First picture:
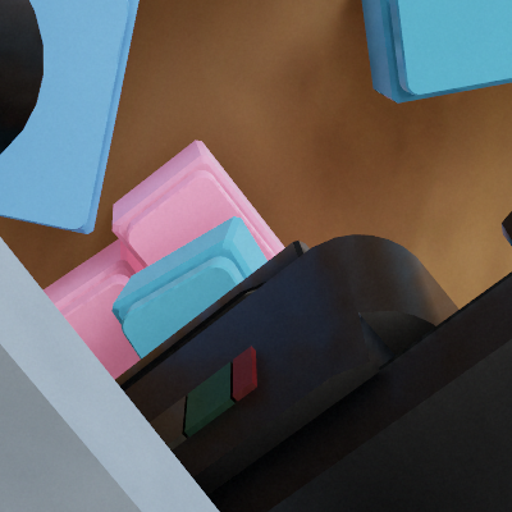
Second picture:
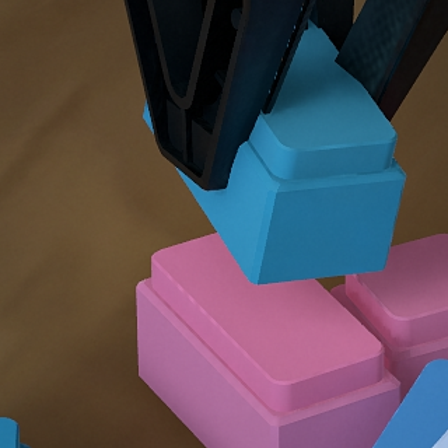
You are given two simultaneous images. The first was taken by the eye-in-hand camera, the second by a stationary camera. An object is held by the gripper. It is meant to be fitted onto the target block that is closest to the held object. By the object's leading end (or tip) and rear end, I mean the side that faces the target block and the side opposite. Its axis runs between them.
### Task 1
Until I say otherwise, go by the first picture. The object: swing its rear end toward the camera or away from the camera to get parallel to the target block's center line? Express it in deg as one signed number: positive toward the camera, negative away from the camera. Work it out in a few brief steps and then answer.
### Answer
Leading end at [251, 353]
10 mm back along its center line: [246, 375]
If it were straight, that would be at [259, 376]
The difference has a component of 4.2 px toward the camera
At about 6.25 px/mm, that's 4.2 / 6.25 = 0.7 mm
Its rear end leans asin(0.7 / 10) = 4° that way, so its leading end points away from the camera
So: -4
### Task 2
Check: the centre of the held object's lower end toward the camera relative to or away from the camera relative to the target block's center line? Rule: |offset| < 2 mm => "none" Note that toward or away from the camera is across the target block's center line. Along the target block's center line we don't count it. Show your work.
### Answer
The first picture: leading end at [251, 353], target block at [234, 290]
The second picture: leading end at [262, 192], target block at [266, 300]
Let g be the gap along the axis, d the offset away from the first picture's camera, and s the offset to the right in the first picture
s ≈ -0.5 mm
In the first picture it looks 10.2 mm out along the axis: 0.3 g + 0.95 d = 10.2
In the second picture it looks 14.7 mm out along the axis: 0.83 g + 0.55 d - 0.08 s = 14.7
Solving: g = 13.3 mm, d = 6.5 mm
So: away
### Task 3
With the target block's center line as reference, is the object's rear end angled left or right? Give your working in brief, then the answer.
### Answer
Leading end at [251, 353]
10 mm back along its center line: [246, 375]
If it were straight, that would be at [259, 376]
The difference has a component of 11.3 px left
At about 6.76 px/mm, that's 11.3 / 6.76 = 1.7 mm
Its rear end leans asin(1.7 / 10) = 10° that way, so its leading end points right
So: left
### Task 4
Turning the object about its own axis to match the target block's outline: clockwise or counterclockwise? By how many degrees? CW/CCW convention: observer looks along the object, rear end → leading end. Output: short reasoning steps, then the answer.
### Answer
Across its leading end, its midline runs from [197, 383] to [306, 322]
Matched to the target block, that would run from [201, 388] to [302, 317]
So it's rolled about 6° clockwise
So: counterclockwise, 6°
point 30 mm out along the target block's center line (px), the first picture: [254, 351]
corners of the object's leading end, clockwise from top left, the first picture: [127, 277], [238, 213], [370, 425], [263, 482]
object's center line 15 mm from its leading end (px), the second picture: [280, 101]
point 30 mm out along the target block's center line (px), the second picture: [264, 111]
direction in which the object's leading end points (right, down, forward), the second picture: [-0.17, 0.81, 0.55]
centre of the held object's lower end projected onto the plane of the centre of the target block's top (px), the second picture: [262, 274]
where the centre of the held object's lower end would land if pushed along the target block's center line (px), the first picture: [243, 326]
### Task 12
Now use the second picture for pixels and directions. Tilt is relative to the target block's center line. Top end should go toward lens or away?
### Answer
away
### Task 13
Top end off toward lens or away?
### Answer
toward
